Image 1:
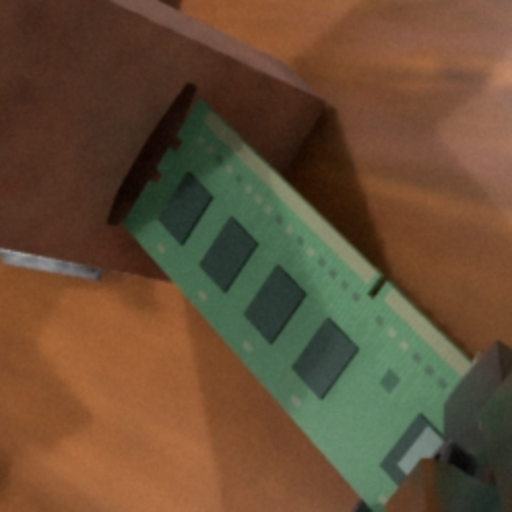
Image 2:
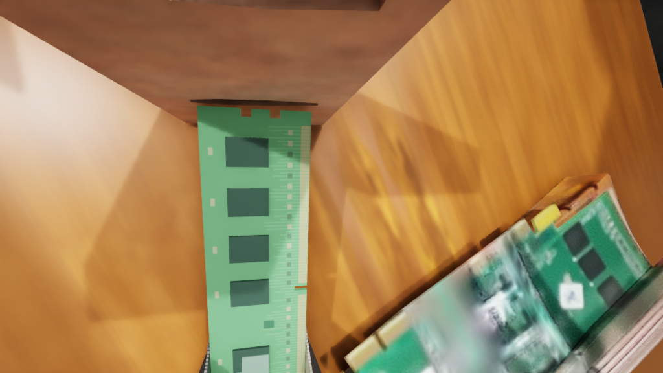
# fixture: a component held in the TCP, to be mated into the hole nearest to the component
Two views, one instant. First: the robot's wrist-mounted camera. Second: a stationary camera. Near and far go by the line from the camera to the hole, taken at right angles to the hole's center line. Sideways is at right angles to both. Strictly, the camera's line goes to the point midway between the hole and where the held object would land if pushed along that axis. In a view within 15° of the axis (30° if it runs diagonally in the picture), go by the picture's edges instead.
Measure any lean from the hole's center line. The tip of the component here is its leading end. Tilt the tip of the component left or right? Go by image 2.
Left
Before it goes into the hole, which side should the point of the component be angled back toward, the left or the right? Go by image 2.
It should be angled back toward the left.
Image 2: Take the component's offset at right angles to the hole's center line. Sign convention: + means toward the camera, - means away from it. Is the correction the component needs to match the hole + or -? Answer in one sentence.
The correction is +.
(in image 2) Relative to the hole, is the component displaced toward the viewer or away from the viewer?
Away from the viewer
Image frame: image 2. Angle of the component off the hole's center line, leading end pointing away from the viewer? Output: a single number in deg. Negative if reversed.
-9
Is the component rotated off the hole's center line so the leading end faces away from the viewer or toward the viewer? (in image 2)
Toward
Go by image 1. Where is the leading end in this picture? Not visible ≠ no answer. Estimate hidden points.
(161, 162)
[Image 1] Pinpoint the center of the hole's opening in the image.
(151, 156)
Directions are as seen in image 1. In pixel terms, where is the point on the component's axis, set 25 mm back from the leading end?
(233, 241)
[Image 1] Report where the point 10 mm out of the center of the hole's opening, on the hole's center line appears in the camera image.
(174, 183)
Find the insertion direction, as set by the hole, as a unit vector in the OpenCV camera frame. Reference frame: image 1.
[-0.58, -0.58, 0.57]
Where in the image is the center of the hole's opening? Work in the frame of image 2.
(256, 102)
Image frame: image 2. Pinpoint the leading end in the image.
(256, 108)
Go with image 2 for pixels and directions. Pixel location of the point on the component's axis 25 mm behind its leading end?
(256, 197)
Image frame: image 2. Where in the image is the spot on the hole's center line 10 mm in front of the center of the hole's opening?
(258, 140)
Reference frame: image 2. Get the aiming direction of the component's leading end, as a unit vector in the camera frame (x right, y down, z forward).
[0.05, -0.98, -0.19]
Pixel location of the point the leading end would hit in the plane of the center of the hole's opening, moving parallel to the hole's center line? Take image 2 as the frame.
(256, 104)
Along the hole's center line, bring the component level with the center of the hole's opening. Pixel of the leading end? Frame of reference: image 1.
(159, 160)
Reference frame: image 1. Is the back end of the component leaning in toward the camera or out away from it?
away
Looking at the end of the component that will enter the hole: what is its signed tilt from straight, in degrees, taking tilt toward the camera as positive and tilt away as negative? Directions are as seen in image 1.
9°
